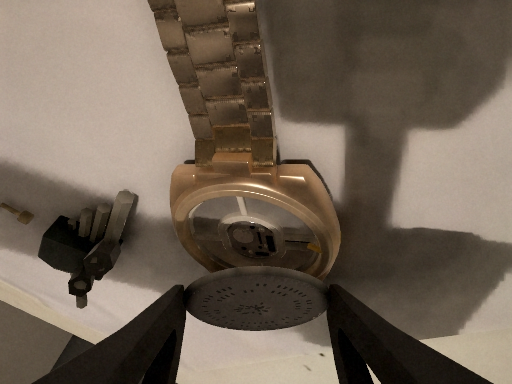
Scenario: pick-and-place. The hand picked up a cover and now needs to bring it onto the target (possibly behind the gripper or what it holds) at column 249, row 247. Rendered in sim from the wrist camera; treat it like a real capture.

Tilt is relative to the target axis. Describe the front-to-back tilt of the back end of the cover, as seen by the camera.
Leaning away from the camera
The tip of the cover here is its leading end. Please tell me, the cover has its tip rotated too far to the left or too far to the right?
Too far to the left.
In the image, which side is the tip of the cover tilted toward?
Left
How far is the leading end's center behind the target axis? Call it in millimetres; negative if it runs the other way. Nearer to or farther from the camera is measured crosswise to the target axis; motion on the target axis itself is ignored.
22
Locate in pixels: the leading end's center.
[256, 301]
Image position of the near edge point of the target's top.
[260, 192]
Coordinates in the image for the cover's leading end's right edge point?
[327, 304]
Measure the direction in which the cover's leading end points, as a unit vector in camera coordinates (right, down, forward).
[-0.01, -0.74, 0.67]
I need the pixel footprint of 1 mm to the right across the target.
3.1
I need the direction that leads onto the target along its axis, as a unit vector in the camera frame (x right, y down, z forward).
[0.21, -0.68, 0.70]
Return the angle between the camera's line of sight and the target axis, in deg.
55.7
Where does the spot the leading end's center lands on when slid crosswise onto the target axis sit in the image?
[245, 264]
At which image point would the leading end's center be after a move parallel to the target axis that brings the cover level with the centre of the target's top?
[260, 285]
